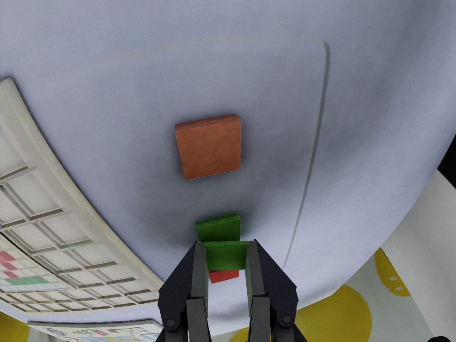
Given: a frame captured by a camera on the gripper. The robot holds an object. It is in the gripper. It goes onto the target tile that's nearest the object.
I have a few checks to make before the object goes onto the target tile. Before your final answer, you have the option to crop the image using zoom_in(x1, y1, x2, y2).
zoom_in(180, 190, 280, 290)
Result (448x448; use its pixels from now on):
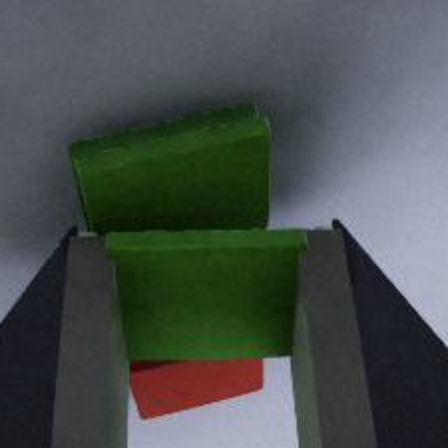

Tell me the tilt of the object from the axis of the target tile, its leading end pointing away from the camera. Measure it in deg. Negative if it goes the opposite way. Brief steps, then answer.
If it were straight, the object would be seen about 64° from end-on
It's seen about 52° from end-on
Its tail end leans 64 - 52 = 12° towards the camera, so its leading end points away from the camera
Final answer: 12

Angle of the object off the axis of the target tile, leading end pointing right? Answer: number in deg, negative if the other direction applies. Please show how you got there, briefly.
Leading end at (205, 290)
10 mm back along its center line: (208, 350)
If it were straight, that would be at (225, 354)
The difference has a component of 14.7 px left
At about 7.66 px/mm, that's 14.7 / 7.66 = 1.9 mm
Its tail end leans asin(1.9 / 10) = 11° that way, so its leading end points right
Final answer: 11

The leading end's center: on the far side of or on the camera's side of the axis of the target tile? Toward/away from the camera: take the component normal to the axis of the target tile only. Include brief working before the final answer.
Leading end at (205, 290), target tile at (181, 205)
Gap along the axis ≈ 10.8 mm
Pushed straight on, it lands at (186, 225)
Its miss has a component of 20.5 px away from the camera
Scale that way ≈ 3.61 px/mm
Offset = 20.5 / 3.61 = 5.7 mm
Final answer: Far side

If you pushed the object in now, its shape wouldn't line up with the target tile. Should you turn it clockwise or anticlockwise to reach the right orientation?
Turn it anticlockwise.

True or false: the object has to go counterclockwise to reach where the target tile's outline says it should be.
True.

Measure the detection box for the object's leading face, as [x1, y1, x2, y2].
[105, 226, 306, 345]

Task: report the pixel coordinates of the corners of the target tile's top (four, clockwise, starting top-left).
(77, 174), (273, 130), (269, 230), (100, 270)

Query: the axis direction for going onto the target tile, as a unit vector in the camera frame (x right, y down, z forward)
[-0.26, -0.65, 0.72]

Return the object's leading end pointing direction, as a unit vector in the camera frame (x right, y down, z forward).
[-0.04, -0.52, 0.86]
